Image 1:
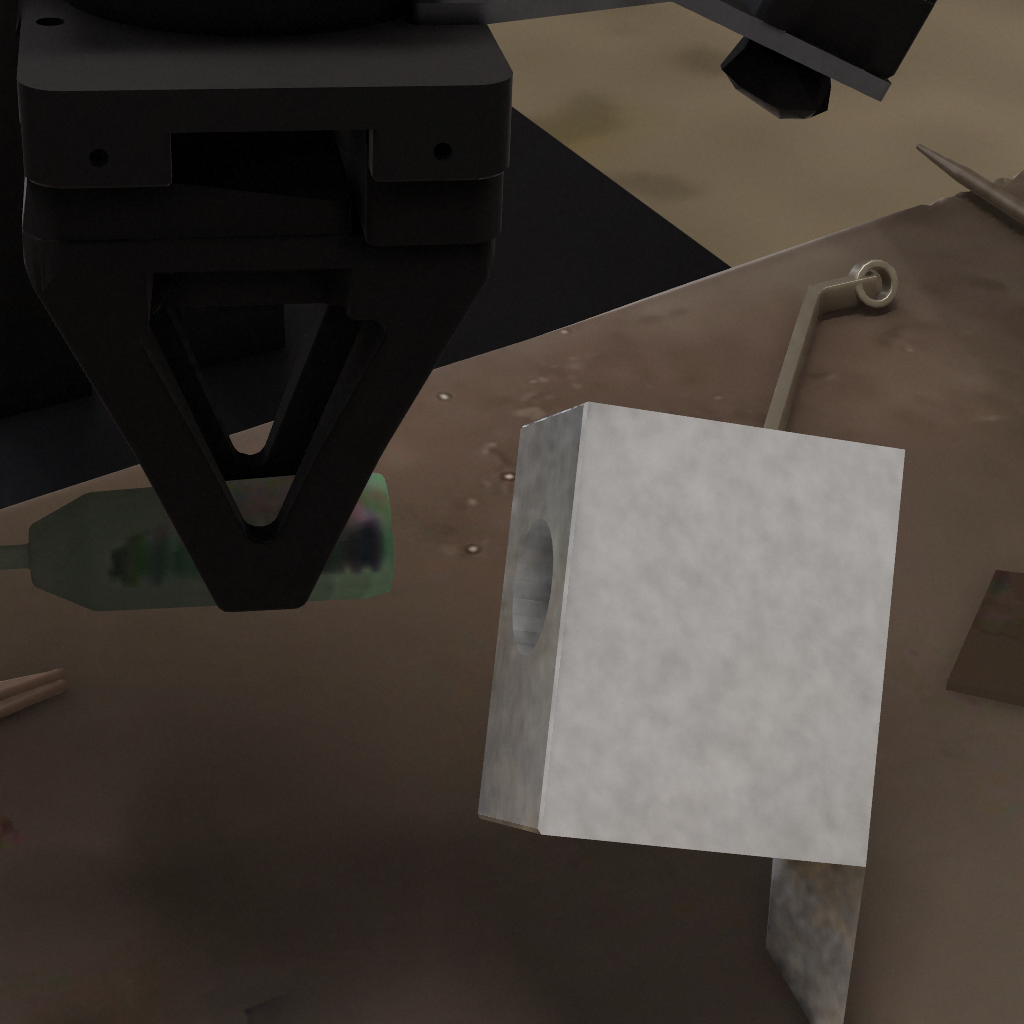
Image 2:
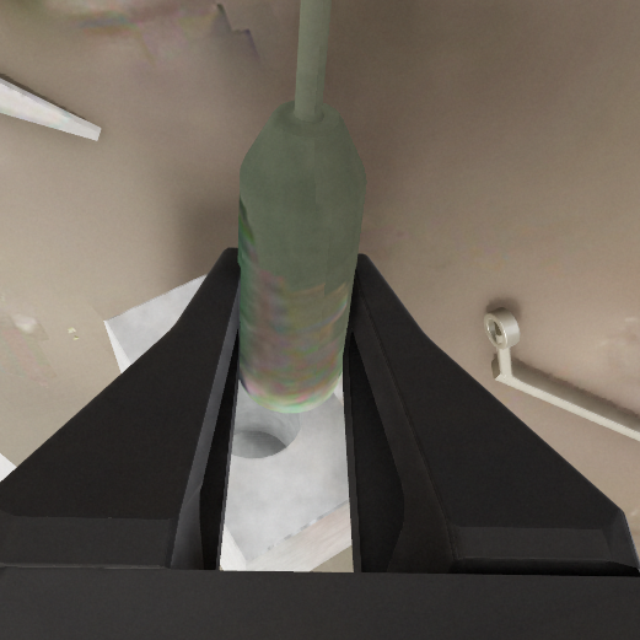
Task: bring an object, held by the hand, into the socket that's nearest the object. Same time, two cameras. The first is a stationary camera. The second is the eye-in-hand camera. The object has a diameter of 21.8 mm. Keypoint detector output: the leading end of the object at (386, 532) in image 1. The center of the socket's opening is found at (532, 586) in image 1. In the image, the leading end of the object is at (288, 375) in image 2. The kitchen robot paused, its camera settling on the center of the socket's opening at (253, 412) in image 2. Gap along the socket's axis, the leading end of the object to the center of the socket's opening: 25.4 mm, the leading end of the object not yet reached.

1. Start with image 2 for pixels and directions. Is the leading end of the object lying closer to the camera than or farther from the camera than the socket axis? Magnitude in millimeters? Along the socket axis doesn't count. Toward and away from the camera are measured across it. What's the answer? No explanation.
3 mm closer
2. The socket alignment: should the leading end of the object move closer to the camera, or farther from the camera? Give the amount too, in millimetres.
3 mm farther
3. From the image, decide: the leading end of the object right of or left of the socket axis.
Right
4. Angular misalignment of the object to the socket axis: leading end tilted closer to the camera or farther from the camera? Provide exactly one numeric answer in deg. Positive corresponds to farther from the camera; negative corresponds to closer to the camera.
-12.6
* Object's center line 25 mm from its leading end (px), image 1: (239, 542)
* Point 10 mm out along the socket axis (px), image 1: (475, 579)
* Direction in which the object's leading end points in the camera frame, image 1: [0.99, -0.06, 0.16]
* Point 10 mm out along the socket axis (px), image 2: (254, 393)
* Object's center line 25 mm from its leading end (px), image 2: (295, 287)
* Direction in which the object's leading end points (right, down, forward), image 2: [-0.07, 0.65, 0.76]
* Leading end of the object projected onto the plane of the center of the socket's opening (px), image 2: (283, 424)
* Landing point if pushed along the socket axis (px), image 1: (529, 551)
